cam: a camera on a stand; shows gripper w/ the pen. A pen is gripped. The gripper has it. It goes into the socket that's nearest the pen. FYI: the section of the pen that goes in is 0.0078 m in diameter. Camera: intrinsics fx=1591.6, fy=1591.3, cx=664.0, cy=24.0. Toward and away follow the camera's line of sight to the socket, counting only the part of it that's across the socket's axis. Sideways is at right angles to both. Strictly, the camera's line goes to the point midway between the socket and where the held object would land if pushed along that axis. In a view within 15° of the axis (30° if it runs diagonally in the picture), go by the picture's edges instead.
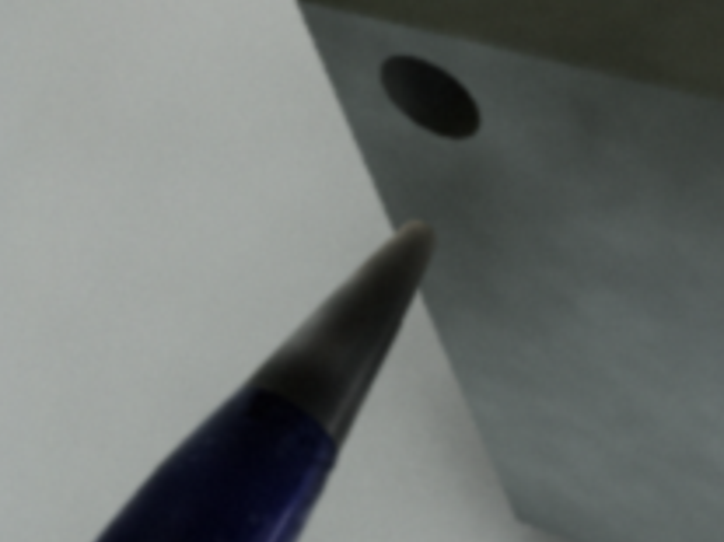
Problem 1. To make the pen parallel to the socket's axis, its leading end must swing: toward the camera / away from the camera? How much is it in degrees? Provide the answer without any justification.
toward, 3°

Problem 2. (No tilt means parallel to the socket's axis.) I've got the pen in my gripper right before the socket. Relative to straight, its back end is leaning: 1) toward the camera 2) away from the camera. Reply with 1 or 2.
1

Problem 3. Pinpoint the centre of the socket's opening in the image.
[429, 97]

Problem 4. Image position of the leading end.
[423, 230]

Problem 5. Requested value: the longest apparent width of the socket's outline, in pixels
116 px

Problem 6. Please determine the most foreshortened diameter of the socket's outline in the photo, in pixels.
59 px

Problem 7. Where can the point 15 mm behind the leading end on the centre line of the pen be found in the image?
[315, 382]

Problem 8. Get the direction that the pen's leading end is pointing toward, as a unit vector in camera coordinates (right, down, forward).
[0.41, -0.63, 0.66]

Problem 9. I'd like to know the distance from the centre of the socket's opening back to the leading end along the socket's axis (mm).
10.4 mm

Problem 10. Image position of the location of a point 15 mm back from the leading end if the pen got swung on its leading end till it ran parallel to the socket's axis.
[313, 387]

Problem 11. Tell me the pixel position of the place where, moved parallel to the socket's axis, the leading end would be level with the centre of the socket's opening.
[491, 134]

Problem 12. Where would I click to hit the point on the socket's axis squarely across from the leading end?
[359, 191]
